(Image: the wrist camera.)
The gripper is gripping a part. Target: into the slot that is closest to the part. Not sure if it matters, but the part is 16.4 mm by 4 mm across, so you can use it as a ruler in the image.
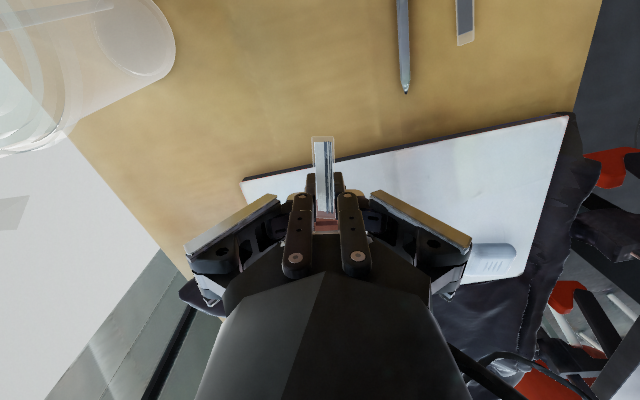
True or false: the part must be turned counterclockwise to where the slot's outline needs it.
True
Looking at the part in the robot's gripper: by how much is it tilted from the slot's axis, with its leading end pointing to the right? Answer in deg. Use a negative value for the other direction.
0
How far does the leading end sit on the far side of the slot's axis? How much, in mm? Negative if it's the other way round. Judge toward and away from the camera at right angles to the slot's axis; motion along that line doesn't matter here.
+2.1
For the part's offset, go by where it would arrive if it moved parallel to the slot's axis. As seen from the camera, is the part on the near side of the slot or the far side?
far
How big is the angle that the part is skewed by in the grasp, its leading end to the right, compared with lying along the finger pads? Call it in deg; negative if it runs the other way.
0
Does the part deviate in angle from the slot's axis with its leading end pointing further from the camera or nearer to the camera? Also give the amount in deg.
7 degrees nearer
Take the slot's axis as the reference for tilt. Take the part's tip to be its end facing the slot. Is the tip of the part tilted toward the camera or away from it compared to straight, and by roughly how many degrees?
Toward the camera, 7°
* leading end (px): [326, 217]
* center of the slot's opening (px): [326, 223]
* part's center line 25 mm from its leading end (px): [324, 190]
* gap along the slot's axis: 4.2 mm
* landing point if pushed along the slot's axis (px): [326, 221]
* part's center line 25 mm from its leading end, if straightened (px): [325, 192]
